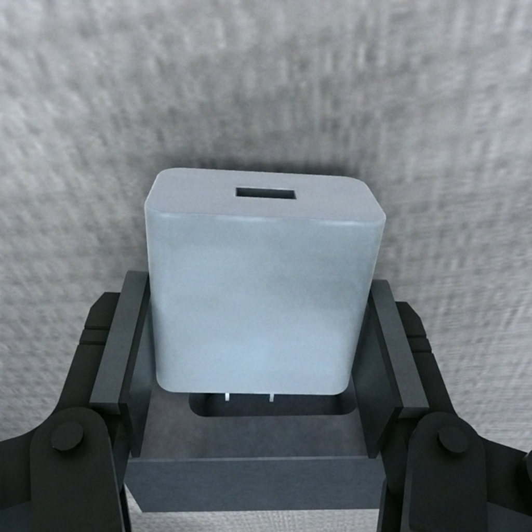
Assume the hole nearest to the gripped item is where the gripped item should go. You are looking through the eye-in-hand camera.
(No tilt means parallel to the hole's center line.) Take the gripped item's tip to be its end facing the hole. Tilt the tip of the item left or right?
Right
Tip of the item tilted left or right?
Left
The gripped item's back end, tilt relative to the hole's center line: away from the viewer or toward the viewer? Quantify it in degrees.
Away, 13°
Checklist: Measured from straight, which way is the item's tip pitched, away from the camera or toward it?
The tip is pitched 13° toward the camera.
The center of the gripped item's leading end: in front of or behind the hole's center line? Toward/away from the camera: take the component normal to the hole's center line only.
In front
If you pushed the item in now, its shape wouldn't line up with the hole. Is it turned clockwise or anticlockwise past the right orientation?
It's turned anticlockwise past it.
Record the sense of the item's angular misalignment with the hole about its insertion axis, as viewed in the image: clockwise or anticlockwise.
anticlockwise
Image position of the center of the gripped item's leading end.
(248, 400)
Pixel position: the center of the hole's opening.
(272, 373)
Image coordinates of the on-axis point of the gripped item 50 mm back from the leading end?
(259, 251)
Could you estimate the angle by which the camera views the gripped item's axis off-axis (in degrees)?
42°
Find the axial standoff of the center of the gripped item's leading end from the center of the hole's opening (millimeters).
2.9 mm
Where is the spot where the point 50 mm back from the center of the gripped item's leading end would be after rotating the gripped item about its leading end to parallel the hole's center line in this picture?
(240, 283)
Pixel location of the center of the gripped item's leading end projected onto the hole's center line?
(272, 368)
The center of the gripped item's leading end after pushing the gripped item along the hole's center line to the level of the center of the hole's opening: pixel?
(249, 405)
